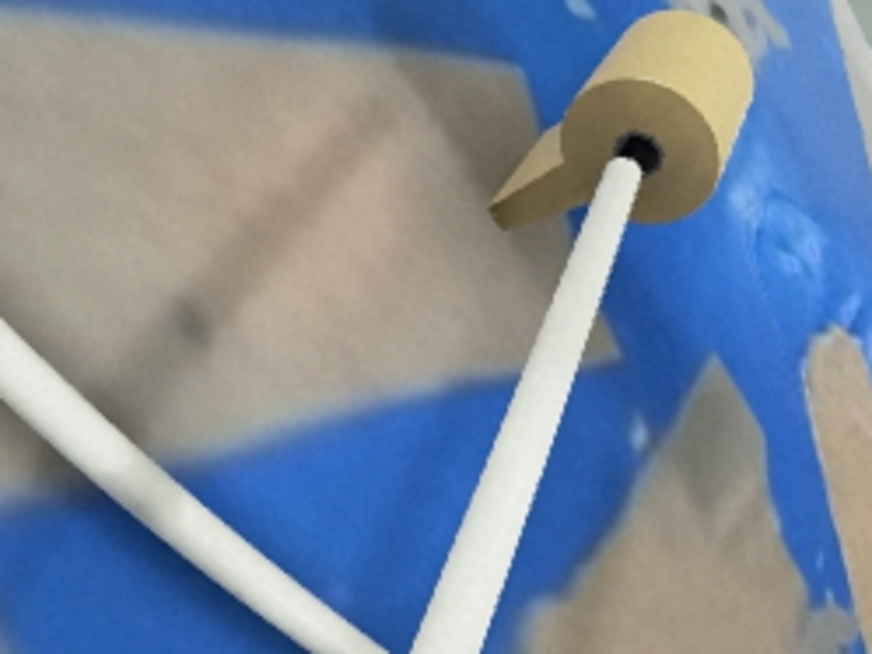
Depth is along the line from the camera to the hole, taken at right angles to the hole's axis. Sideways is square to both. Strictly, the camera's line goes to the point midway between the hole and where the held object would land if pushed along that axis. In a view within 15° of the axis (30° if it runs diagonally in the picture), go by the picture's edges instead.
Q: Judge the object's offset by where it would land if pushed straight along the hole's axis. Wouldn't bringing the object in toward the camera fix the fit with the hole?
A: No
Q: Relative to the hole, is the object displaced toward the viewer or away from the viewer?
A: Toward the viewer
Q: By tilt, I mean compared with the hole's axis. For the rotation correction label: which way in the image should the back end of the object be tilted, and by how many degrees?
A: Left, 6°
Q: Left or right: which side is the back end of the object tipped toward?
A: Right
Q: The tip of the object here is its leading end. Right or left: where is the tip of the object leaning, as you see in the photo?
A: left
